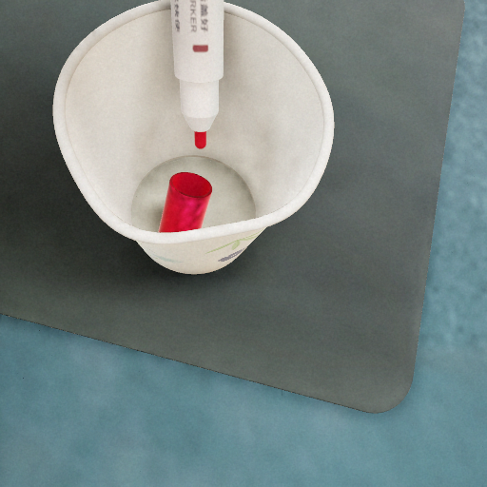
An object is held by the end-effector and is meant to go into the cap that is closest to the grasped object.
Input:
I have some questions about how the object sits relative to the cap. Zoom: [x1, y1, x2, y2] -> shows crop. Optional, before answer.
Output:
[90, 60, 300, 270]
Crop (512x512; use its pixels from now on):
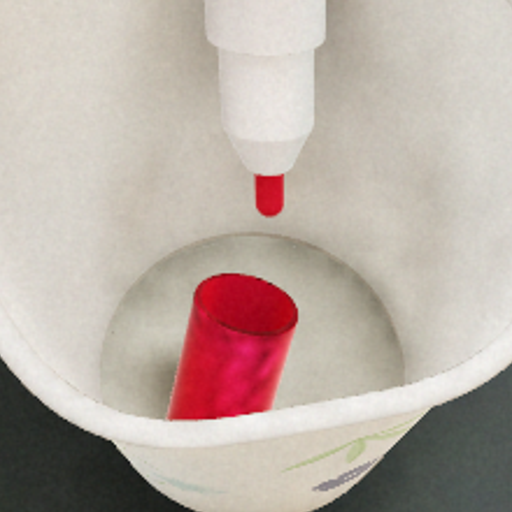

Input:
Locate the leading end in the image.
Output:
(269, 214)

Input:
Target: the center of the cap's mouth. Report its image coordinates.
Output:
(247, 303)

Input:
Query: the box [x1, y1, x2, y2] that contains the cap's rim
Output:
[201, 276, 292, 331]

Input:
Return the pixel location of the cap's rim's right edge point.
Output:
(292, 315)

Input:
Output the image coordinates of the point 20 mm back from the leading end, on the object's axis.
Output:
(266, 69)

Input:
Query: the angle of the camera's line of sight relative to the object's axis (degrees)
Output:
64°

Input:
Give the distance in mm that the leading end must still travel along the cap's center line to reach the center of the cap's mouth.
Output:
15.1 mm

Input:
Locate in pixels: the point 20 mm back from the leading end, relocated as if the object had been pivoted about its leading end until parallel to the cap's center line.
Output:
(304, 78)

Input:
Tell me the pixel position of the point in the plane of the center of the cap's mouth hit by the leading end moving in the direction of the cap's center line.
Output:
(247, 302)

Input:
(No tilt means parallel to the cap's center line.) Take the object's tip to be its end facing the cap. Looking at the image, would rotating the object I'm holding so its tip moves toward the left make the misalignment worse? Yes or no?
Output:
No

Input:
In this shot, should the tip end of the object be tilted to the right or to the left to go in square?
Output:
It should be tilted to the left.
